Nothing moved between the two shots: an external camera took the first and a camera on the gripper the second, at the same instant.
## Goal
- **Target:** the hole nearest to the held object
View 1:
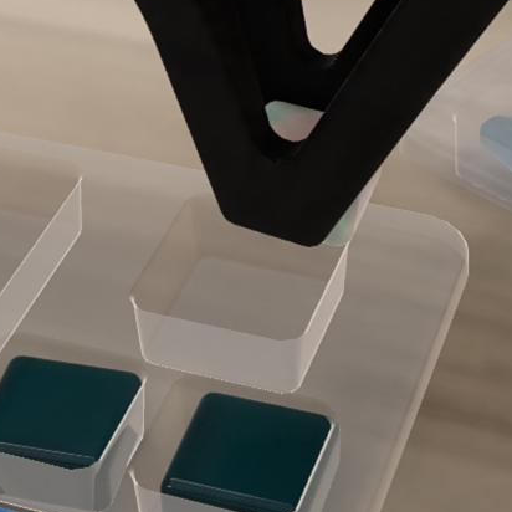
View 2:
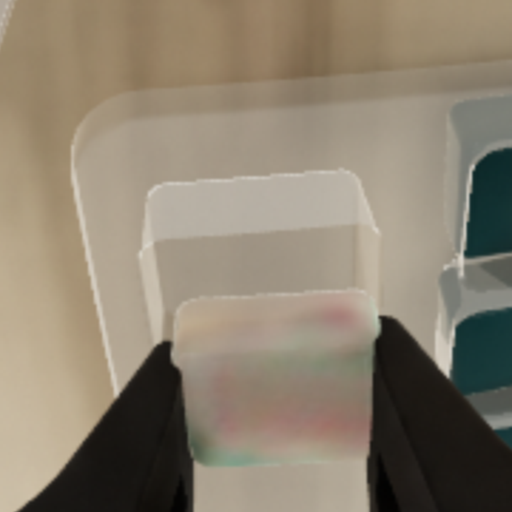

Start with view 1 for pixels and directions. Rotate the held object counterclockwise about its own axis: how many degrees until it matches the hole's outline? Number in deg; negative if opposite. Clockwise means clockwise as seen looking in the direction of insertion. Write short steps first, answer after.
Across its leading end, its midline runs from (241, 183) to (363, 216)
Matched to the hole, that would run from (241, 182) to (363, 217)
So it's rolled about 2° counterclockwise
Answer: -2
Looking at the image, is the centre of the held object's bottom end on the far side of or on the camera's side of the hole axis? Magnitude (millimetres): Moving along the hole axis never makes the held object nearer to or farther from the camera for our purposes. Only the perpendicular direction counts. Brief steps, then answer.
View 1: leading end at (302, 200), hole at (243, 262)
View 2: leading end at (280, 350), hole at (264, 312)
Let g be the gap along the axis, d the offset away from view 1's camera, and s the offset to the right in view 1
s ≈ 8.8 mm
In view 1 it looks 8.8 mm out along the axis: 0.77 g + 0.64 d - 0.01 s = 8.8
In view 2 it looks 1.2 mm across the axis (right is positive): -0.96 d - 0.28 s = 1.2
Solving: g = 14.7 mm, d = -3.8 mm
Answer: camera's side, 3.8 mm
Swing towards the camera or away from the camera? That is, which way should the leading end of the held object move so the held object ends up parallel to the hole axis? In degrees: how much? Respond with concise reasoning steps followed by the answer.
Leading end at (302, 200)
10 mm back along its center line: (311, 142)
If it were straight, that would be at (302, 144)
The difference has a component of 1.8 px away from the camera
At about 4.14 px/mm, that's 1.8 / 4.14 = 0.4 mm
Its tail end leans asin(0.4 / 10) = 2° that way, so its leading end points towards the camera
Answer: away, 2°
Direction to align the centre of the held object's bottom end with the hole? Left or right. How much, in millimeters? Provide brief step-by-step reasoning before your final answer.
Leading end at (302, 200), hole at (243, 262)
Gap along the axis ≈ 14.8 mm
Pushed straight in, it lands at (301, 278)
Its miss has a component of 58.3 px right
Scale that way ≈ 6.63 px/mm
Offset = 58.3 / 6.63 = 8.8 mm
Answer: left, 8.8 mm
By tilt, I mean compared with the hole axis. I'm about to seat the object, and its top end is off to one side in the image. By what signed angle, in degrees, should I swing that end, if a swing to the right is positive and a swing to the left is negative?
-7°
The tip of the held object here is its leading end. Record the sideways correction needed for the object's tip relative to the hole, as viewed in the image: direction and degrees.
Right, 7°
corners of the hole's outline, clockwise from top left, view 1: (194, 190), (356, 223), (298, 343), (123, 304)
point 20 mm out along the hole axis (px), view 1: (240, 156)
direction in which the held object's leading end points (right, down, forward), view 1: [-0.10, 0.82, 0.57]
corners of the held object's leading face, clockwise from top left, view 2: (175, 290), (372, 279), (375, 401), (195, 411)
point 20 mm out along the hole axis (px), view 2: (280, 438)
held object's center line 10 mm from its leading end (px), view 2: (281, 415)
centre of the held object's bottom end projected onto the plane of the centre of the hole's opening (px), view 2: (267, 258)
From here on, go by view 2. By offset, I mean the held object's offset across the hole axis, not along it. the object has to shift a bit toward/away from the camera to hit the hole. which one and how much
away, 9.5 mm
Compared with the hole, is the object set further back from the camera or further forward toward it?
Further forward
